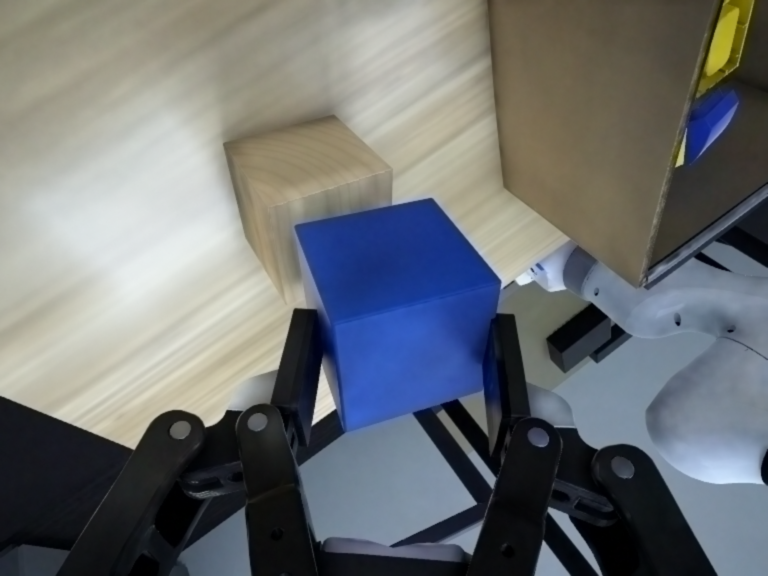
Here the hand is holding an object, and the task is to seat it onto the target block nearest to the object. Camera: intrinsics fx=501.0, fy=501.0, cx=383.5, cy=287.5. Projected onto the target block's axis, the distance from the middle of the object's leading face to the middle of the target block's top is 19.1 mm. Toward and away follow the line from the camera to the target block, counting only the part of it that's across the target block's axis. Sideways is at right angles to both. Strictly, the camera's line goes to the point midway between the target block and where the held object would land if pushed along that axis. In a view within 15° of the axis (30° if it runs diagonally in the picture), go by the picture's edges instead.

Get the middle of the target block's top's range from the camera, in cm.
20.3 cm
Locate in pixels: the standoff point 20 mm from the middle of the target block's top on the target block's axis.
(361,270)
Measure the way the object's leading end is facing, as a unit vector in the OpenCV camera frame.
[-0.33, -0.61, 0.72]
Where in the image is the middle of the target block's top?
(337,240)
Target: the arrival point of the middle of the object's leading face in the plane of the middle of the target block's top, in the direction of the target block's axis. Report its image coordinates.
(345,238)
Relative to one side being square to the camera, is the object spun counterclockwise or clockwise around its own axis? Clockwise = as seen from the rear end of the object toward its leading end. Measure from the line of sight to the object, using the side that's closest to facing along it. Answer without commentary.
Clockwise
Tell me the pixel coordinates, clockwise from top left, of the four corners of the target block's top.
(267,207), (394,167), (391,265), (286,307)
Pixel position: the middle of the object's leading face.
(368,267)
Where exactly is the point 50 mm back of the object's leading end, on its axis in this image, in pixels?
(417,360)
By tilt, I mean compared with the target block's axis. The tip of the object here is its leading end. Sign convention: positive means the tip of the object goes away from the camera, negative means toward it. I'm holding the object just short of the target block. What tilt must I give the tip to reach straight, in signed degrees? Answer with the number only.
-9.9
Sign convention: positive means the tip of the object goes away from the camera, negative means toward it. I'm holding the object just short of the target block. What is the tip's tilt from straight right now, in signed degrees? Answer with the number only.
9.9
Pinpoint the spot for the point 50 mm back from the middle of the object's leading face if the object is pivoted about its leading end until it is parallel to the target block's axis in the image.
(444,359)
